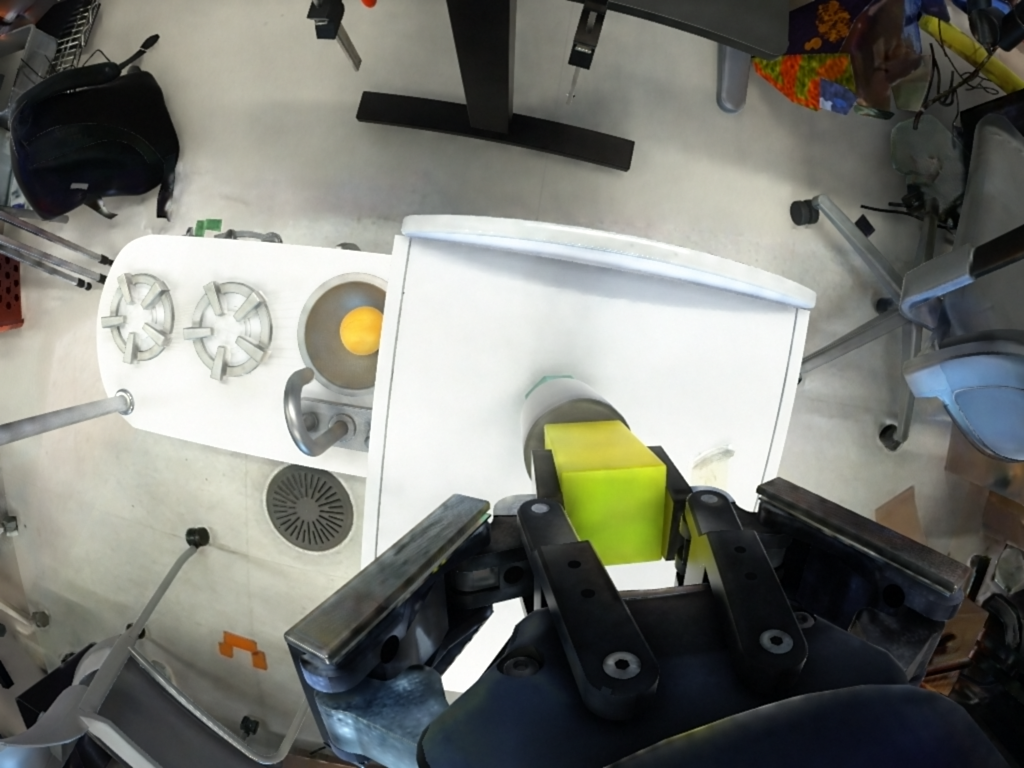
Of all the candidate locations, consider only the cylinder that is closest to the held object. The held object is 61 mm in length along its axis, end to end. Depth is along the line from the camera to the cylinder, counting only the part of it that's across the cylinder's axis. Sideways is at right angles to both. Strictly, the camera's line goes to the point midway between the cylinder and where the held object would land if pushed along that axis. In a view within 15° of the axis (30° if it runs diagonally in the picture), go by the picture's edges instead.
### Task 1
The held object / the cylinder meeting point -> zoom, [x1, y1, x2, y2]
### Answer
[490, 330, 690, 530]
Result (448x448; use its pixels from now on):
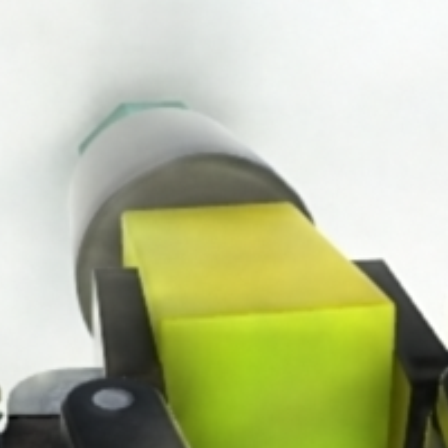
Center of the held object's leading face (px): [209, 289]
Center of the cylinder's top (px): [203, 279]
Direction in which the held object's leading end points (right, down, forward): [-0.02, -0.14, 0.99]
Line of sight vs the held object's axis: 18°
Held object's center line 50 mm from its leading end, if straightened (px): [262, 396]
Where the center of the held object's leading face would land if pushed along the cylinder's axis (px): [208, 289]
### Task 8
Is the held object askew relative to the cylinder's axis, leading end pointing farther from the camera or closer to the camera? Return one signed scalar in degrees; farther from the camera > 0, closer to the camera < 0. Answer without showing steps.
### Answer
0
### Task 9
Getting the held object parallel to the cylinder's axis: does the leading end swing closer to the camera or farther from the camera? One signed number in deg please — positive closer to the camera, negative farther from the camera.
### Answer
0
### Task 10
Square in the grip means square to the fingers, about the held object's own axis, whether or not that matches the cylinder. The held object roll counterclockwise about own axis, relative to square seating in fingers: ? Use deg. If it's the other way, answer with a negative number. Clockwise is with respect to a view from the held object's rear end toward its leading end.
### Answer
1
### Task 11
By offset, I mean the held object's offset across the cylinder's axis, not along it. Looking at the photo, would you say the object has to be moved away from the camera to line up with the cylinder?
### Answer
No
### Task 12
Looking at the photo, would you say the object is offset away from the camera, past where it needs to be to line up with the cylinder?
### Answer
Yes
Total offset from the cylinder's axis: 2 mm
